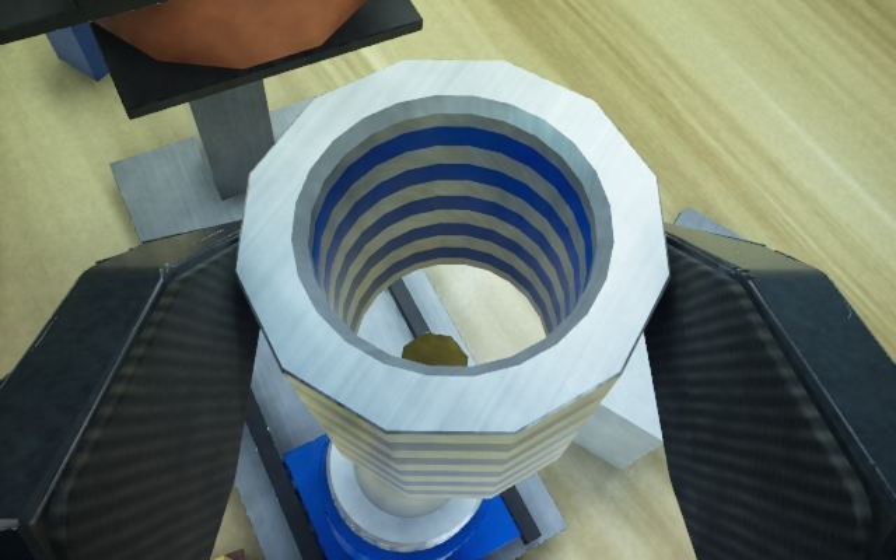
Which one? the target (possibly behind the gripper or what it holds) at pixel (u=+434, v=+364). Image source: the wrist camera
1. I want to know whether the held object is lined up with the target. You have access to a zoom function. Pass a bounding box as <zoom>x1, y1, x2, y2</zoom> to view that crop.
<zoom>170, 110, 610, 550</zoom>
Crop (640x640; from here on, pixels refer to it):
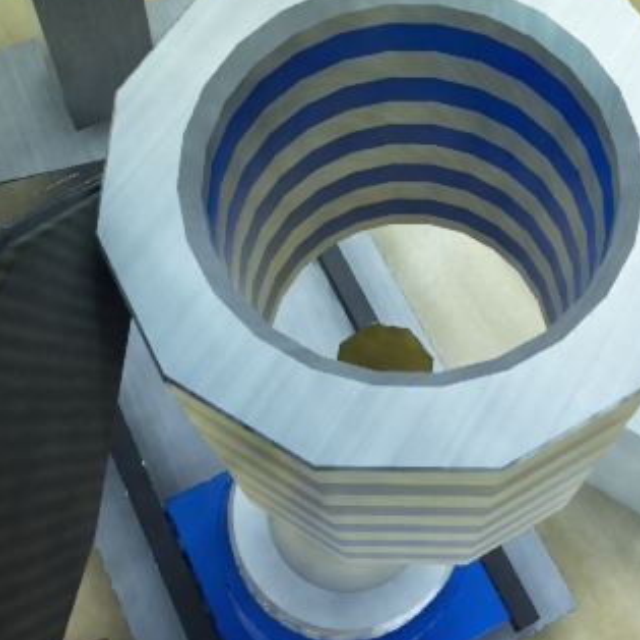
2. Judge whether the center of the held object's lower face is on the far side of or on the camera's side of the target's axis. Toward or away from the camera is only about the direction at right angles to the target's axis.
far side
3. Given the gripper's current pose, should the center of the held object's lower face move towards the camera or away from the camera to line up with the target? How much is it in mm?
towards, 1.0 mm
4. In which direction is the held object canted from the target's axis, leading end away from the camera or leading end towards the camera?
away
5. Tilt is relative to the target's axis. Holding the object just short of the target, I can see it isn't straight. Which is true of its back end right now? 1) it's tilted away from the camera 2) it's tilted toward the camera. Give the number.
2
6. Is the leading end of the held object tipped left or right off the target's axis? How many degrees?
right, 6°
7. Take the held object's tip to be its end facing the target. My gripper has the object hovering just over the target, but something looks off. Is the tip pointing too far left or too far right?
Too far right.
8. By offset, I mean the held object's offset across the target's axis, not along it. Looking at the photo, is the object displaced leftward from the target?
No
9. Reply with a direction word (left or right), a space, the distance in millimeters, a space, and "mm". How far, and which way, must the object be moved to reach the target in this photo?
left 2.3 mm
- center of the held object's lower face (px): (409, 354)
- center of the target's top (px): (384, 369)
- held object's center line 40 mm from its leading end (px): (410, 187)
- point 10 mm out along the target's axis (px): (392, 339)
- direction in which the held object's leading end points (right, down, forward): [0.00, 0.42, 0.91]
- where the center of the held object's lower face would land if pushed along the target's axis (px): (405, 367)
